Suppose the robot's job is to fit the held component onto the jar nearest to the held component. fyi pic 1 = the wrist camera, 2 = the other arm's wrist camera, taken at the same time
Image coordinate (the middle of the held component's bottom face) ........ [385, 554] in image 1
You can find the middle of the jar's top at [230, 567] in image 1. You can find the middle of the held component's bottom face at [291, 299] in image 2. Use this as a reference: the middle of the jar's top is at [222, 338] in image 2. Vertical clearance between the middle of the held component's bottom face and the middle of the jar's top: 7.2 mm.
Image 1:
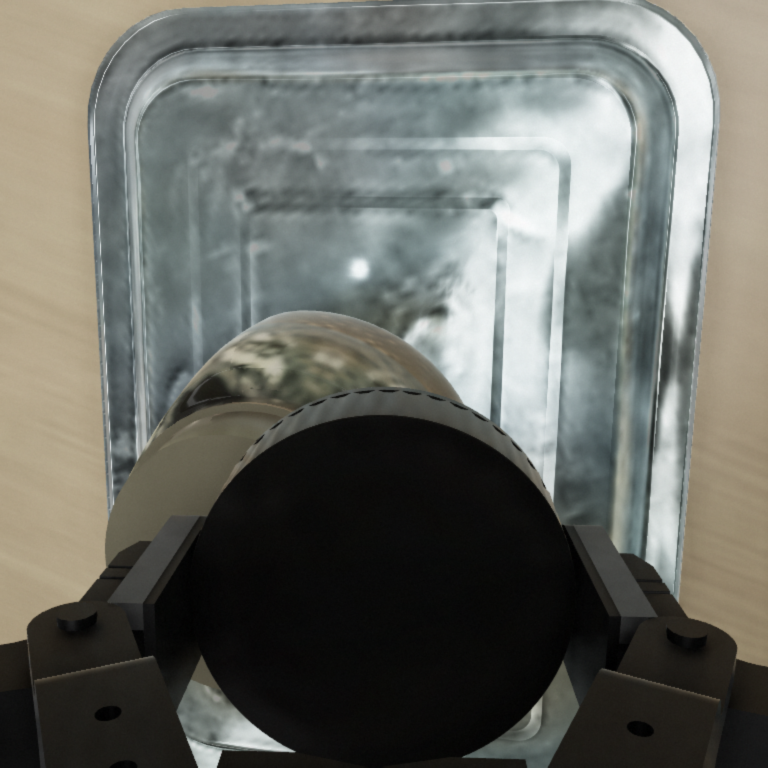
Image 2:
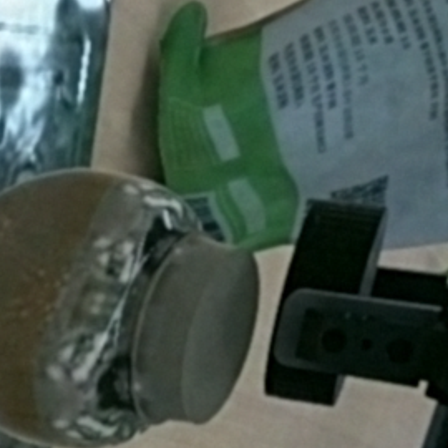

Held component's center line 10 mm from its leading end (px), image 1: [384, 578]
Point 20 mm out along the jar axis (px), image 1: [188, 611]
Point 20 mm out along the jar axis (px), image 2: [291, 351]
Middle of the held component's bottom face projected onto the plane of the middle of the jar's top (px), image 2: [267, 295]
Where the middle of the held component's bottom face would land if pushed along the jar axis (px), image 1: [392, 540]
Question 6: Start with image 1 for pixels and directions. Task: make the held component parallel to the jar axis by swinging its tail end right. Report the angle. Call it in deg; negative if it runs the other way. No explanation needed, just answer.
-10
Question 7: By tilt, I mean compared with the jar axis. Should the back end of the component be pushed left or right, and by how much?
Left, 10°
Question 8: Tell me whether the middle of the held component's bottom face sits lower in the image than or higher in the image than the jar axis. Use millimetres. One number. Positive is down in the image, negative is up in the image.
-9
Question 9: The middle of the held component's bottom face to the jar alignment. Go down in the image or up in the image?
Down
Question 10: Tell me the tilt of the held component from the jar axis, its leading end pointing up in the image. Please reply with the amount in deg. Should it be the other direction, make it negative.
2
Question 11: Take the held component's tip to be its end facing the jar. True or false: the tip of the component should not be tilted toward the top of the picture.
True
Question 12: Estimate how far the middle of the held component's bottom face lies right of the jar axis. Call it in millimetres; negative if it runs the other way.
33
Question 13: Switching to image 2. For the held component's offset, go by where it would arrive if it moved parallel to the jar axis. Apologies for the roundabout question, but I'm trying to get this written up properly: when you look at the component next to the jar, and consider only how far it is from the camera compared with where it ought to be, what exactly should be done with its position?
Move it closer to the camera
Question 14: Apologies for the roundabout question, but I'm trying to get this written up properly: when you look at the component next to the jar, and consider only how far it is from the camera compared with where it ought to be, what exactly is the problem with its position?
It's too far from the camera
